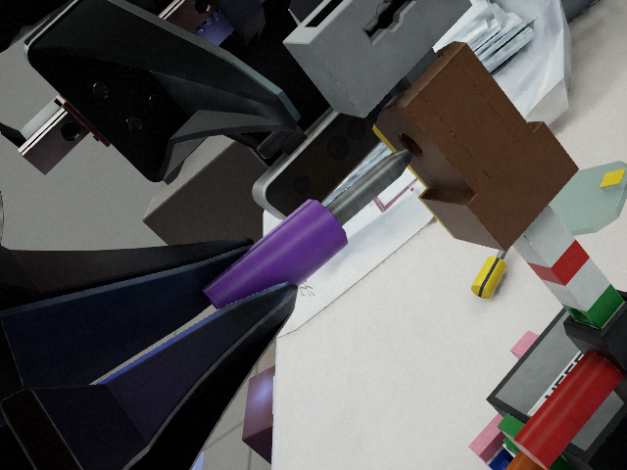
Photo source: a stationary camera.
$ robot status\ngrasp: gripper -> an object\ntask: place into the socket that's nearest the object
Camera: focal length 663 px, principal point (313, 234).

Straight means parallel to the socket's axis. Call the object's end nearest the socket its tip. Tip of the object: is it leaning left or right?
Right.

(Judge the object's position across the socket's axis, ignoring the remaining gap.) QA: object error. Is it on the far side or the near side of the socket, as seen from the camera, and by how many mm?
Far side, 3.3 mm

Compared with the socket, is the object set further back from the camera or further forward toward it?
Further back

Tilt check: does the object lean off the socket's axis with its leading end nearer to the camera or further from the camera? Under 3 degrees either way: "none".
Further

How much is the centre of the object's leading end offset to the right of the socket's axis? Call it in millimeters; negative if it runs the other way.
1.2

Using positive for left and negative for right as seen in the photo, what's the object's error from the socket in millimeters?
-1.2 mm
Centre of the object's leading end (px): (408, 153)
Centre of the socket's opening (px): (410, 144)
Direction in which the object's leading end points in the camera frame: [0.74, -0.63, 0.21]
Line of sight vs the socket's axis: 71 degrees
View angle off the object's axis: 67 degrees
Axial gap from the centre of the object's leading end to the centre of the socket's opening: 1.1 mm
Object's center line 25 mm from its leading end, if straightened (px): (348, 217)
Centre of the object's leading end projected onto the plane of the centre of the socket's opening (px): (411, 150)
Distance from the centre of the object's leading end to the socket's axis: 3.5 mm
